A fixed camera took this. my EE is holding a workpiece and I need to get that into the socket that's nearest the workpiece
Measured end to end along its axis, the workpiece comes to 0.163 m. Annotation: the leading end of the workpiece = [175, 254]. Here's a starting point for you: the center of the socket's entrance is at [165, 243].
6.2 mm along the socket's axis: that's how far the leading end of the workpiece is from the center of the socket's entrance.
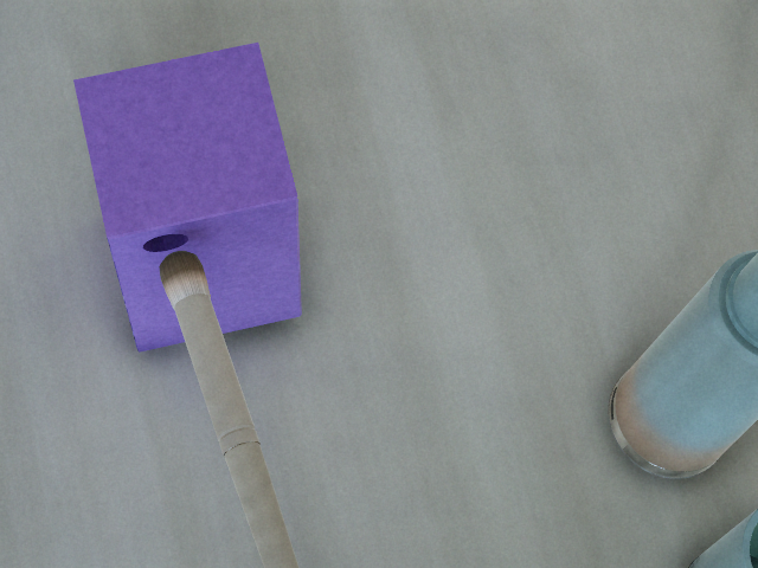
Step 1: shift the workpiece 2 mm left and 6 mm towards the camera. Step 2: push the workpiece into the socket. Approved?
No. That move goes the wrong way. Swing the workpiece's back end 5° left and 3° away from the camera, pivoting on its leading end. Shift the workpiece 2 mm left and 6 mm away from the camera. Then slide it straight in.

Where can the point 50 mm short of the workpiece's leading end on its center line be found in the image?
[240, 446]

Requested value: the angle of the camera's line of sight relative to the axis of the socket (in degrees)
66°

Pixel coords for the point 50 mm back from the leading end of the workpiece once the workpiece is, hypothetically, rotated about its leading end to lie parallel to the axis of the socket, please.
[221, 455]

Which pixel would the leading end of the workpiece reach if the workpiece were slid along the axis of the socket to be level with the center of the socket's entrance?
[170, 230]
